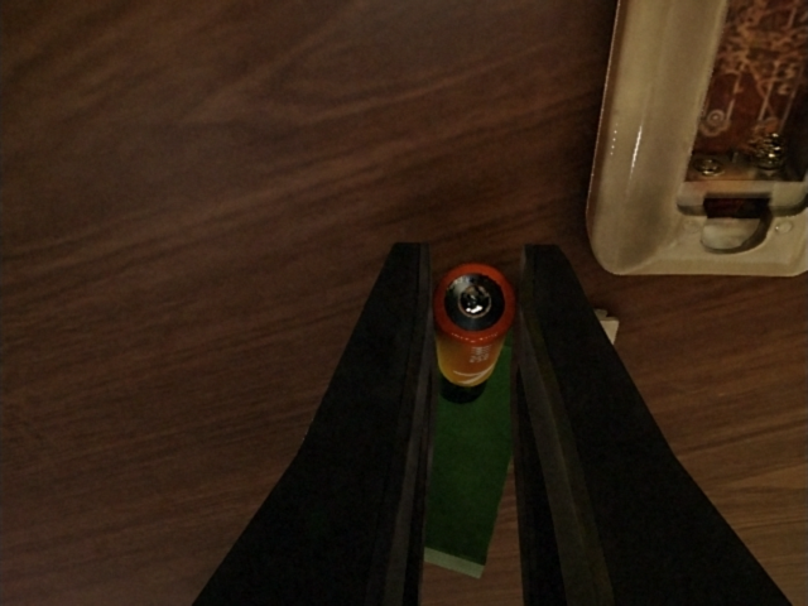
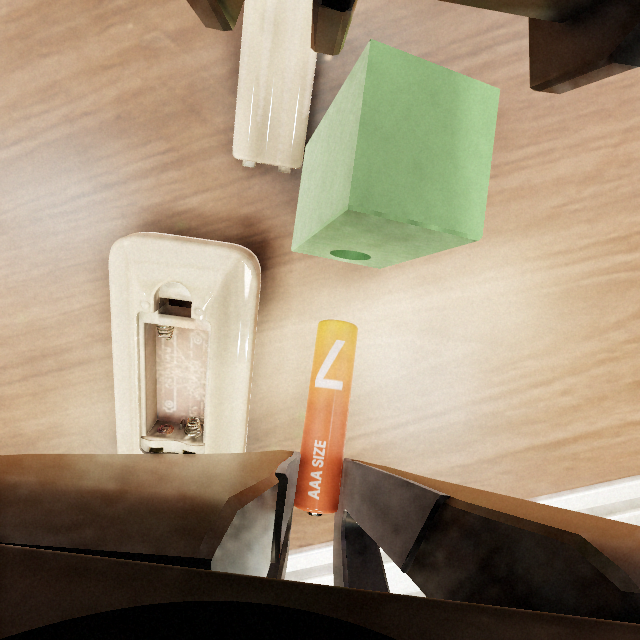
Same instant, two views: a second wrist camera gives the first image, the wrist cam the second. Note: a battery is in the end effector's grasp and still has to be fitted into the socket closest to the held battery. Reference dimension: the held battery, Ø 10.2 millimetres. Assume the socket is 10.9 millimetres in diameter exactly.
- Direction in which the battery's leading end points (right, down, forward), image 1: [0.06, 0.24, 0.97]
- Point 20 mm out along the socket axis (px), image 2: (340, 331)
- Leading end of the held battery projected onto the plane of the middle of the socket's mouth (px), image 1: (465, 391)
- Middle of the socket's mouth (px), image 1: (460, 377)
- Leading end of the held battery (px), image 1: (466, 358)
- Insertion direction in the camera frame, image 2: [0.14, -0.99, 0.04]
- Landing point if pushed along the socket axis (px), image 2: (347, 252)
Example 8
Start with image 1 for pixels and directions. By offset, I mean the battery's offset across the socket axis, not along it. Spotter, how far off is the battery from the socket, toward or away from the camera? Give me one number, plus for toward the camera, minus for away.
+3 mm
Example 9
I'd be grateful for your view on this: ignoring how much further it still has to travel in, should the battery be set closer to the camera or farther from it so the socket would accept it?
farther
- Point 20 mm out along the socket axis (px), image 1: (461, 340)
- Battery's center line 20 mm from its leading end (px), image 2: (328, 405)
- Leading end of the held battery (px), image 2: (338, 324)
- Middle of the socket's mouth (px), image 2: (350, 255)
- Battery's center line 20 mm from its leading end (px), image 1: (469, 337)
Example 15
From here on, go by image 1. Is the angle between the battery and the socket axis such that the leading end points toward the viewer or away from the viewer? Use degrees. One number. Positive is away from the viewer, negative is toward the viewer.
11.8
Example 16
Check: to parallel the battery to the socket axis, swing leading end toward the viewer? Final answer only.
Yes
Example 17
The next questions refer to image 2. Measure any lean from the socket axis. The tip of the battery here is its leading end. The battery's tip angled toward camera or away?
away
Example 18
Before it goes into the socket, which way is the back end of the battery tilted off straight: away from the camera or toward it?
The back end is tilted 11.8° toward the camera.
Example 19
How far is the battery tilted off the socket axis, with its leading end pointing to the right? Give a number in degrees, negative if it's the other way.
-0.5
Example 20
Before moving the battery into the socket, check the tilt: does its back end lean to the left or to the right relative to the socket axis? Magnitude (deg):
0.5° right
